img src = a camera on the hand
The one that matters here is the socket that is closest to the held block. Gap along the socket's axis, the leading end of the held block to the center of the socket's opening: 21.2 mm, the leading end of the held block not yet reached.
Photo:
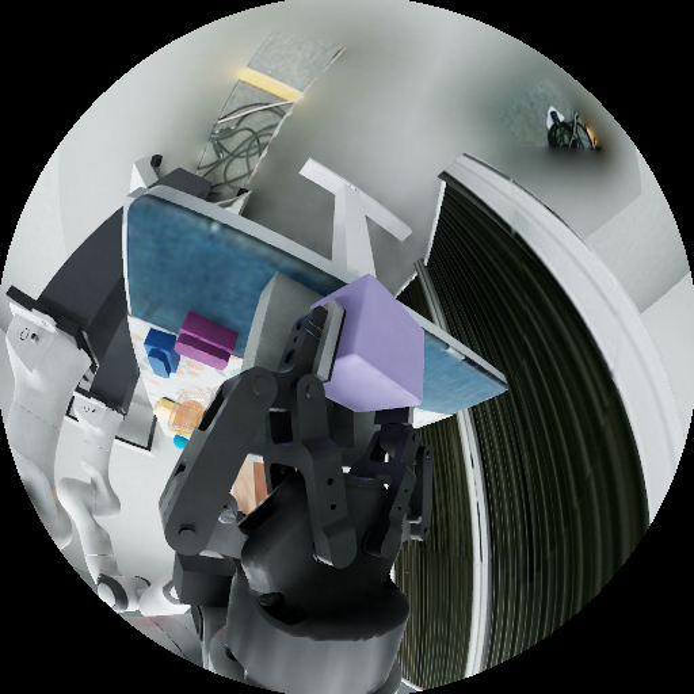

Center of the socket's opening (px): [319, 405]
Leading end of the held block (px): [333, 361]
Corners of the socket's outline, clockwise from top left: [283, 356], [352, 382], [354, 449], [274, 435]
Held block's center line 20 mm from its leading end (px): [359, 353]
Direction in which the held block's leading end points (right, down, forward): [-0.72, 0.25, 0.65]
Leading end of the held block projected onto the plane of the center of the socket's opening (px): [313, 374]
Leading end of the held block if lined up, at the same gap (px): [340, 395]
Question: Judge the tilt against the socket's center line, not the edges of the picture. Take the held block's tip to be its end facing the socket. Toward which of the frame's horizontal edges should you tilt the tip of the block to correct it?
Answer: Toward the bottom edge
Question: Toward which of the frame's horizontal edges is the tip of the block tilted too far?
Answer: Toward the top edge
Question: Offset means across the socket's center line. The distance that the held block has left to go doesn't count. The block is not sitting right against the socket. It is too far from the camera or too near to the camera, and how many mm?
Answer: Too far from the camera, by 8.6 mm.
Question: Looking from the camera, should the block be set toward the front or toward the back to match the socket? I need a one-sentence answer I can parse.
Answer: It should be set toward the front.
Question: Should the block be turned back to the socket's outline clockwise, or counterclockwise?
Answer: counterclockwise
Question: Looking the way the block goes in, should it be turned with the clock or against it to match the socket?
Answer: Against it
